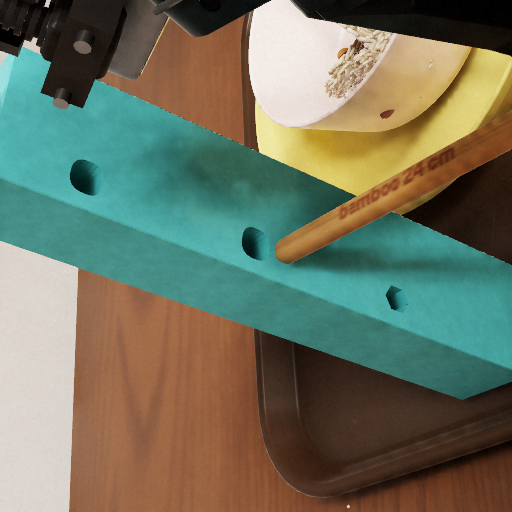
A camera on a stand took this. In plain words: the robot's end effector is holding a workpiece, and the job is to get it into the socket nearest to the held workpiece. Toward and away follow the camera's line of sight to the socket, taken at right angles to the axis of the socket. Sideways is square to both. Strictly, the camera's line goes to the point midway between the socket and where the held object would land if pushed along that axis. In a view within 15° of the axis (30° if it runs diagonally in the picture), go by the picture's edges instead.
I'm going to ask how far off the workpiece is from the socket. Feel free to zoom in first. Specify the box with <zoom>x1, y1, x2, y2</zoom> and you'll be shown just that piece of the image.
<zoom>190, 190, 330, 330</zoom>
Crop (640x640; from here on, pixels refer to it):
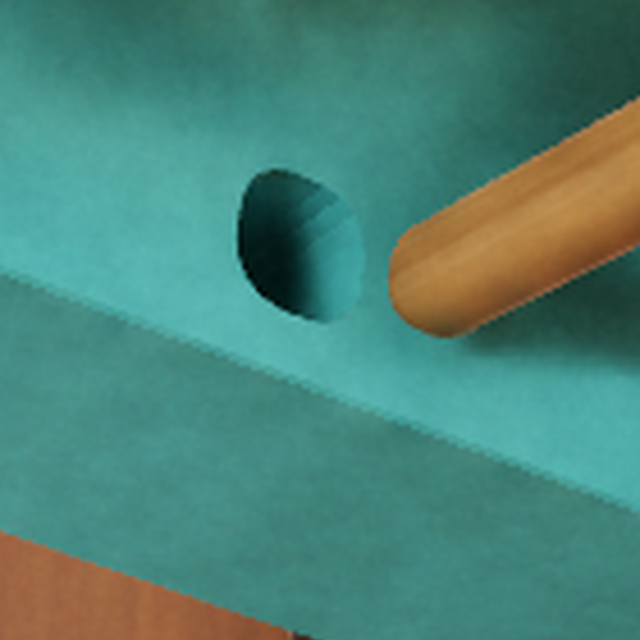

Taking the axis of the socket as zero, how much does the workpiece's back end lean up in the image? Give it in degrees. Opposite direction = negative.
-3

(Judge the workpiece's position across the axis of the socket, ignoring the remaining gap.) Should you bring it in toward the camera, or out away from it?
In toward the camera

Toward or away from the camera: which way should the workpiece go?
Toward the camera

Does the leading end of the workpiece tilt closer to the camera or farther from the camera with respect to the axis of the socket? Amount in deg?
2° closer
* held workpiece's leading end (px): (421, 289)
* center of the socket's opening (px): (301, 246)
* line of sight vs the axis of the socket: 42°
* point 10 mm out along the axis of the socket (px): (390, 184)
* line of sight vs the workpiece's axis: 45°
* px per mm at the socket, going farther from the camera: 11.5
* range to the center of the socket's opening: 28.0 cm
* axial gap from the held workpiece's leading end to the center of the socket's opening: 1.4 mm
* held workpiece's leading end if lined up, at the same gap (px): (313, 237)
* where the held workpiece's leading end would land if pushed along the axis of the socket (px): (409, 297)
